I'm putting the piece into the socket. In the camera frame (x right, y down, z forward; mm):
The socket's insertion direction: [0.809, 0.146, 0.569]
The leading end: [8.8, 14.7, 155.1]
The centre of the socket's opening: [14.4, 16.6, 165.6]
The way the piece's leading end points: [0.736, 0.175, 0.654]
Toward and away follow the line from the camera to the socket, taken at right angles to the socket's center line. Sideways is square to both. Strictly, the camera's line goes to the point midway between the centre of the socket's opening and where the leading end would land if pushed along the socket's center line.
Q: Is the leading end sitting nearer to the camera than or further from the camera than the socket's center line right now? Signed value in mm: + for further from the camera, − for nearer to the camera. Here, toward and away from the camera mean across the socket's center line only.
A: -5.4
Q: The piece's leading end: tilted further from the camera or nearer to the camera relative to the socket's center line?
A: further
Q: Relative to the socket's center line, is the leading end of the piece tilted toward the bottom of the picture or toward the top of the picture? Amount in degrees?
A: down, 2°
